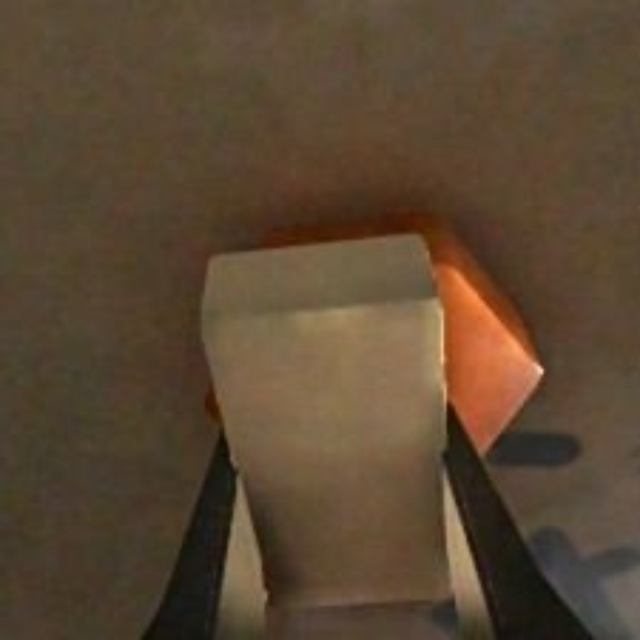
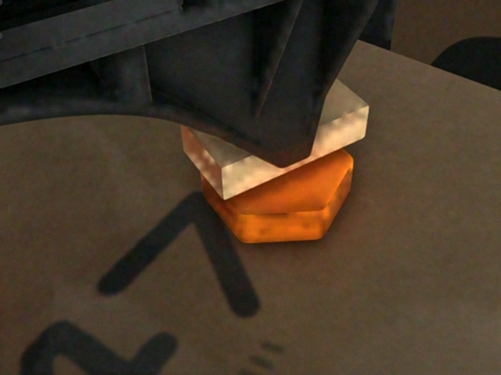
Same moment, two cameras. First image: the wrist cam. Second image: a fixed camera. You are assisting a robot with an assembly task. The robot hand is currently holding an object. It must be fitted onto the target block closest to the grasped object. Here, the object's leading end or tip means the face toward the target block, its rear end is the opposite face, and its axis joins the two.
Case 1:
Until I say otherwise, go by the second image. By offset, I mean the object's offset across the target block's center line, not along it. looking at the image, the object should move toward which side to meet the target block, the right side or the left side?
the right side
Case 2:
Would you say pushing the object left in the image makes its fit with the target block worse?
Yes
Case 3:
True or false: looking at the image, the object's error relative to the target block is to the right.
False
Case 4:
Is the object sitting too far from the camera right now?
Yes
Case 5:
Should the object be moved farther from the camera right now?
No
